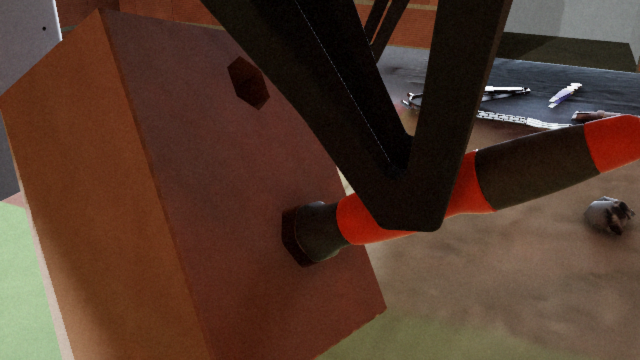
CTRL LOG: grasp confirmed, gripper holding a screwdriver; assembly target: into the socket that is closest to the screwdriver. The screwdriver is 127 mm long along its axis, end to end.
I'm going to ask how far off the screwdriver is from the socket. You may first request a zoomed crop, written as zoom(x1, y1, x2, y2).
zoom(240, 60, 510, 330)
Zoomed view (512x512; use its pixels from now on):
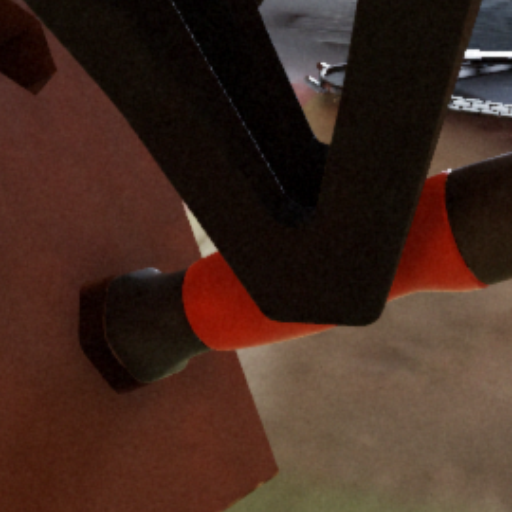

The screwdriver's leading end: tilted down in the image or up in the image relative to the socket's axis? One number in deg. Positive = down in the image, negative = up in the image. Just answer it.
-3

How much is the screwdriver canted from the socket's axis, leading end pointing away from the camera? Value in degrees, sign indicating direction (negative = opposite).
+1
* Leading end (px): (128,330)
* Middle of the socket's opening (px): (118,333)
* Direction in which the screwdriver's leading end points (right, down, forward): [-0.77, 0.28, 0.56]
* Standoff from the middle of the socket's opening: 2 mm
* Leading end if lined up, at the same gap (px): (127,330)
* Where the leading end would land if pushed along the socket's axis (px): (119,333)
